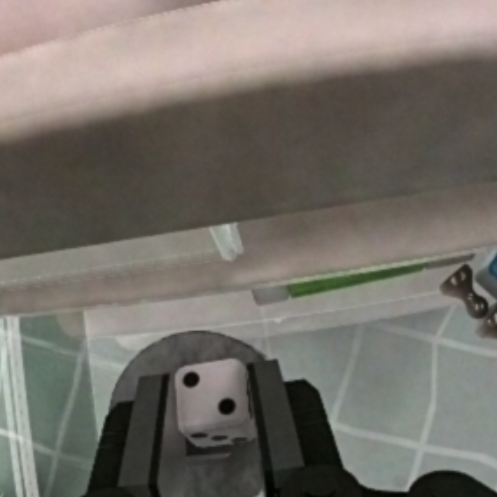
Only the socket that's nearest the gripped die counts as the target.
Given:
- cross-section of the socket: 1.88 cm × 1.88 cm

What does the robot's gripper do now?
Swing the gripped die's tail end 4 deg right and 21 deg down in the image, pivoting on its leading end. Roll it 3 deg clockwise, as seen from its tail end. Move the gripped die 9.4 mm left and 3.5 mm down in the image. Then guide it straight in.

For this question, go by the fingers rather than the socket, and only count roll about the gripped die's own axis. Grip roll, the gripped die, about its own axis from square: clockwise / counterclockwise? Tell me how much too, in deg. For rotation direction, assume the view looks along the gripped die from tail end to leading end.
Clockwise, 1 deg
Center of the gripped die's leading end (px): (224, 414)
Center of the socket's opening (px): (196, 424)
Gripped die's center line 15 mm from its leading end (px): (209, 394)
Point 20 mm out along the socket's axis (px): (178, 431)
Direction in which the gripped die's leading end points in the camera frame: [0.30, 0.48, 0.82]

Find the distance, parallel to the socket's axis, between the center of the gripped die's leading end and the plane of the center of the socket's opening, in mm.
Unclear from nearly end-on: probably 5 to 21 mm. A side view would settle it.
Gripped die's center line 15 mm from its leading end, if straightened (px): (213, 419)
